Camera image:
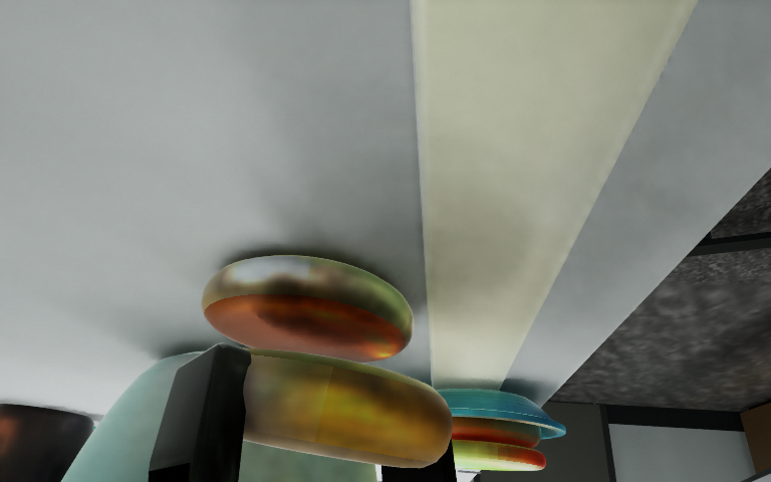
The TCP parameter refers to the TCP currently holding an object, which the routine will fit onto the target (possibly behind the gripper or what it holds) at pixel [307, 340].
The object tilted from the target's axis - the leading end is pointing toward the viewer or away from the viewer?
Toward
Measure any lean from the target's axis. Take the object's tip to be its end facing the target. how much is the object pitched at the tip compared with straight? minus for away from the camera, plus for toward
+7°
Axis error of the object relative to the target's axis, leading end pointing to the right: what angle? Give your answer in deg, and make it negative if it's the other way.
5
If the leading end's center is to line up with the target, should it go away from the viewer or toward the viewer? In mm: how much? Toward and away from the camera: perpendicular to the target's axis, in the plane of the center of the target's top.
24.1 mm away
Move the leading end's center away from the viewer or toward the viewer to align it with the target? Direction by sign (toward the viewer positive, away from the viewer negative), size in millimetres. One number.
-24.1
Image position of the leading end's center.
(338, 369)
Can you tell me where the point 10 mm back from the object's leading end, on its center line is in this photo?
(329, 409)
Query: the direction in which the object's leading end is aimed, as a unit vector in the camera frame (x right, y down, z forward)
[0.18, -0.91, 0.38]
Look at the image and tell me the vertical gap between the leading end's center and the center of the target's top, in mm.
13.5
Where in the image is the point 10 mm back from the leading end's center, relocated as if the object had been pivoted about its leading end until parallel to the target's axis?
(333, 409)
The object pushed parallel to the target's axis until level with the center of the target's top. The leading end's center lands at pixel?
(345, 319)
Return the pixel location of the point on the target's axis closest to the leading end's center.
(300, 383)
